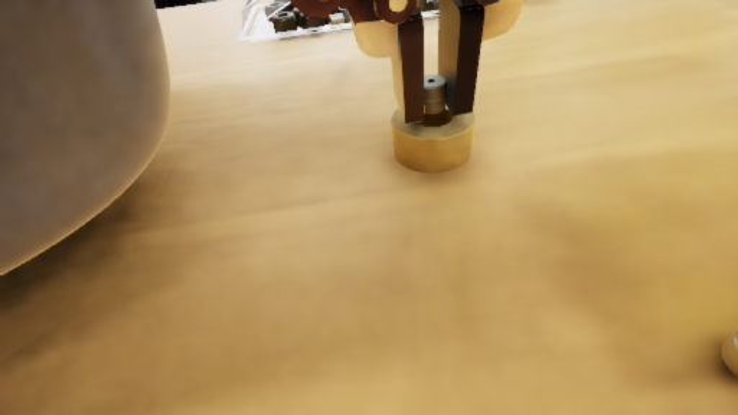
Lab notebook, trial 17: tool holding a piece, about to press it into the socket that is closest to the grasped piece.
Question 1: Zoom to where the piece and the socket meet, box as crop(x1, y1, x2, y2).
crop(370, 10, 520, 160)
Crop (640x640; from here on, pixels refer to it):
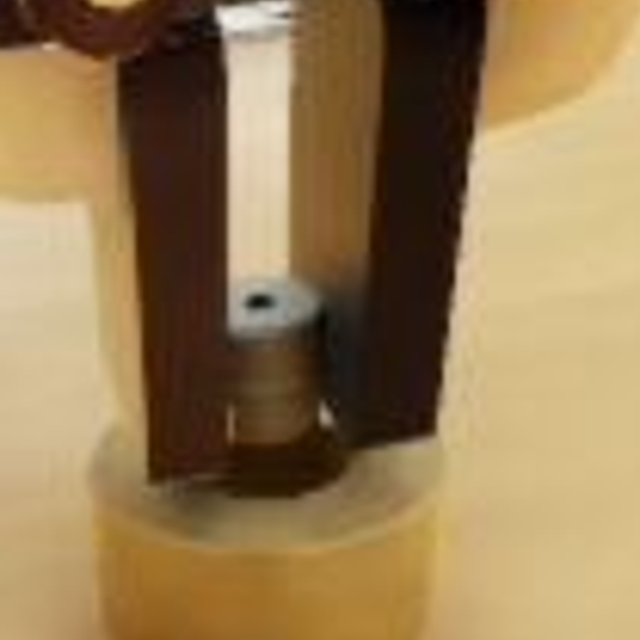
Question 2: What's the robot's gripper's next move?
Tilt the piece's tail end 6° away from the camera, pivoting on its lower end. Then push it straight in.
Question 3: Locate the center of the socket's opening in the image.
(265, 455)
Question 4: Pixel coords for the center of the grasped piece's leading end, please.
(260, 412)
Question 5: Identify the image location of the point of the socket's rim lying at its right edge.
(354, 453)
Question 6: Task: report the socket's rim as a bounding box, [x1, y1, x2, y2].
[178, 414, 353, 498]
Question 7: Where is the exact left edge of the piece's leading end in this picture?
(199, 415)
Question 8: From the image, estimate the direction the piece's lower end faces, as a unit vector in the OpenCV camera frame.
[0.13, 0.67, 0.73]
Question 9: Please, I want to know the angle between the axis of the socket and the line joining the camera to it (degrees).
62
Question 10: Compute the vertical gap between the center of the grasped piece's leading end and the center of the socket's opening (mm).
4.2
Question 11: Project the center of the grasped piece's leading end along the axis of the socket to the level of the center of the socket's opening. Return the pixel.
(259, 456)
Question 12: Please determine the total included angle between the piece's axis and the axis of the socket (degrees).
6
